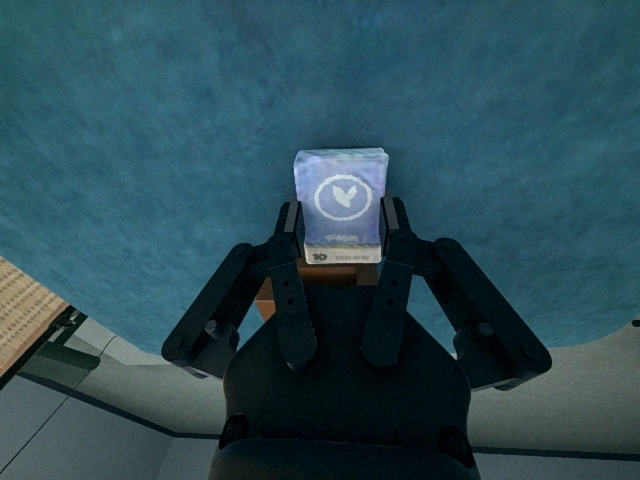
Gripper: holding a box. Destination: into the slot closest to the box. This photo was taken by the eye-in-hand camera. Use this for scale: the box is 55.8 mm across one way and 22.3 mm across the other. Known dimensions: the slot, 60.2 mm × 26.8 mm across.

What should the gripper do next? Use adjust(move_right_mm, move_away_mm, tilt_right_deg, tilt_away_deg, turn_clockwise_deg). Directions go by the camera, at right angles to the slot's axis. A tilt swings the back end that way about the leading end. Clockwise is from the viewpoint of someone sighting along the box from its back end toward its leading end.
adjust(-18.4, 4.0, -2, -7, 0)
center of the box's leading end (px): (342, 255)
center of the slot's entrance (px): (321, 279)
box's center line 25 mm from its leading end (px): (341, 227)
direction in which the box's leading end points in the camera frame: [0.07, 0.83, 0.55]
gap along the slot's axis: 29 mm
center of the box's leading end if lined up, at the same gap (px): (317, 254)
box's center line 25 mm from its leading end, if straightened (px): (340, 229)
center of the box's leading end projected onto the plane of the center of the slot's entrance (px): (343, 280)
